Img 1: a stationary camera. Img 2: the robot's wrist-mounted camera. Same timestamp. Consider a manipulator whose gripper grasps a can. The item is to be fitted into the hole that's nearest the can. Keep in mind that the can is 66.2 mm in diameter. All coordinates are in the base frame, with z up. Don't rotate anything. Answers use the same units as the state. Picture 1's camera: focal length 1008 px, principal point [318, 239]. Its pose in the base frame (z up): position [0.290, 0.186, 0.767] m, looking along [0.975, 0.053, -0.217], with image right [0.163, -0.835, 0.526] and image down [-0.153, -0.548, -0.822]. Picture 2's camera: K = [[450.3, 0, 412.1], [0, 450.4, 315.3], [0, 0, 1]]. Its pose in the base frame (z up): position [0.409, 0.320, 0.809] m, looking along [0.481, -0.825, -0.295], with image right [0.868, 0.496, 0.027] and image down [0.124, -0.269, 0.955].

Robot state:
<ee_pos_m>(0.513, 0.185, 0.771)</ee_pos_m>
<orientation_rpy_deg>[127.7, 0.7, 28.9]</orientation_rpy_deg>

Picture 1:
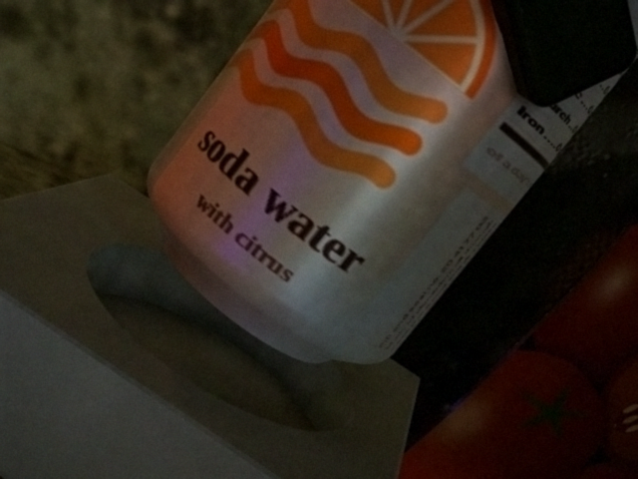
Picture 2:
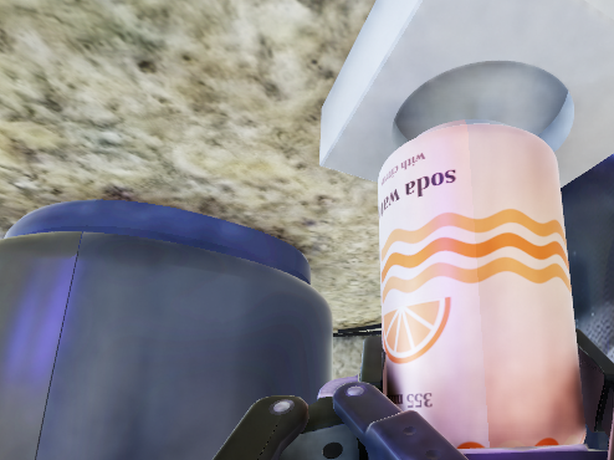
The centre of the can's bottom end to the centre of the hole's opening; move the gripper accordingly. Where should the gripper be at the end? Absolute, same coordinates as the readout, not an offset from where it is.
(0.522, 0.185, 0.758)

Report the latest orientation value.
[127.7, 0.7, 28.9]
